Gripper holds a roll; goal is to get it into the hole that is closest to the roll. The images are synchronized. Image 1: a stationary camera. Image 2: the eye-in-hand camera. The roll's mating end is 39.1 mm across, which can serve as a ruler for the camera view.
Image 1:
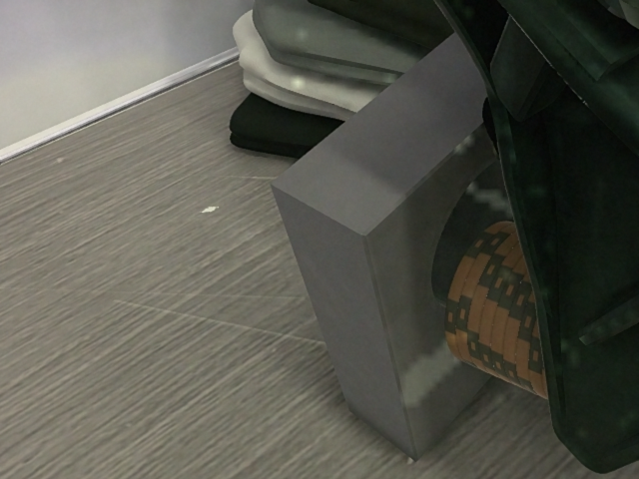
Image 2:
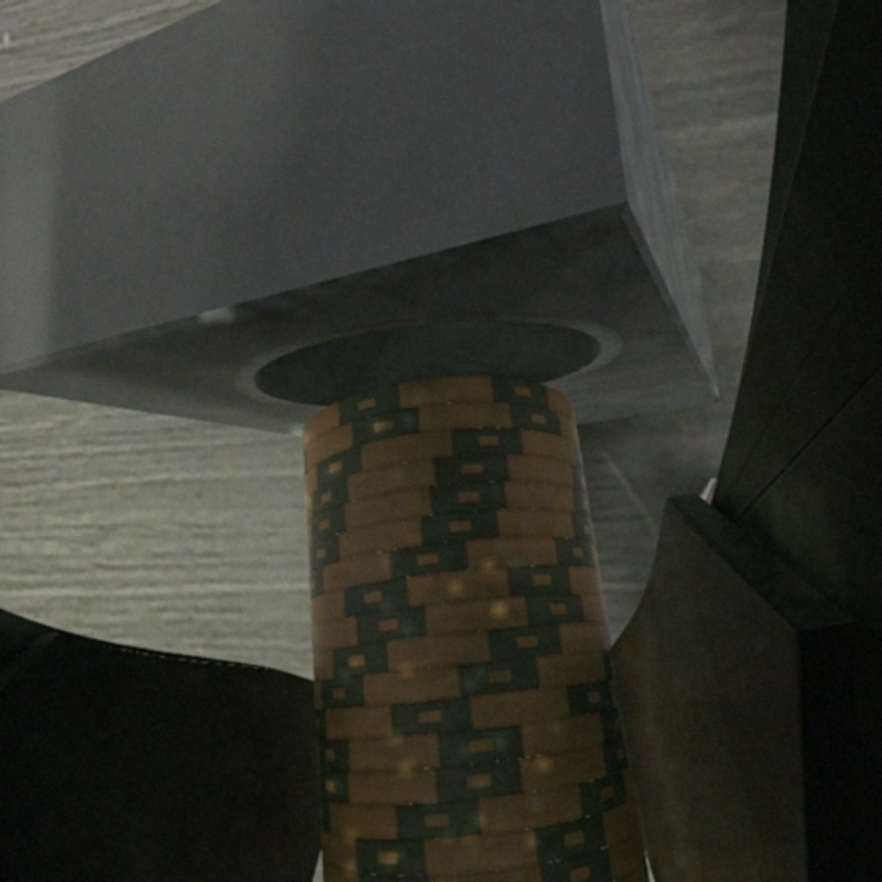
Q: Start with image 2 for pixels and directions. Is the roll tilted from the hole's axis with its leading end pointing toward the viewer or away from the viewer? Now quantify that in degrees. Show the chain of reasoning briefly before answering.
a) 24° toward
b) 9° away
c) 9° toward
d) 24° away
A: If it were straight, the roll would be seen about 81° from end-on
It's seen about 72° from end-on
Its back end leans 81 - 72 = 9° toward the viewer, so its leading end points away from the viewer
So: b
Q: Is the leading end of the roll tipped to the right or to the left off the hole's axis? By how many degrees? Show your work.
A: Leading end at (438,428)
50 mm back along its center line: (476,804)
If it were straight, that would be at (474,788)
The difference has a component of 0.2 px to the right
At about 7.62 px/mm, that's 0.2 / 7.62 = 0.0 mm
Its back end leans asin(0.0 / 50) = 0° that way
So: 0°
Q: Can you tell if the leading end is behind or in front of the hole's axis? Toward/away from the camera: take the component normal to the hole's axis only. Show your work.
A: Image 2: leading end at (438,428), hole at (428,373)
Image 1: leading end at (488,292), hole at (484,234)
Let g be the gap along the axis, d the offset away from image 2's camera, and s the offset to the right in image 2
s ≈ 0.6 mm
In image 2 it looks 8.1 mm out along the axis: 0.98 g + 0.22 d = 8.1
In image 1 it looks 13.2 mm across the axis (down is positive): 0.86 d - 0.52 s = 13.2
Solving: g = 4.7 mm, d = 15.7 mm
So: Behind
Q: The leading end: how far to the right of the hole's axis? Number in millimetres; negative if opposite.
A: +0.6
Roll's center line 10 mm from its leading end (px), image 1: (522,304)
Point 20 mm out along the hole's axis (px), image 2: (444,532)
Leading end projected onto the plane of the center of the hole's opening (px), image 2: (435,396)
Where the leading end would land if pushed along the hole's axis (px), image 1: (473,284)
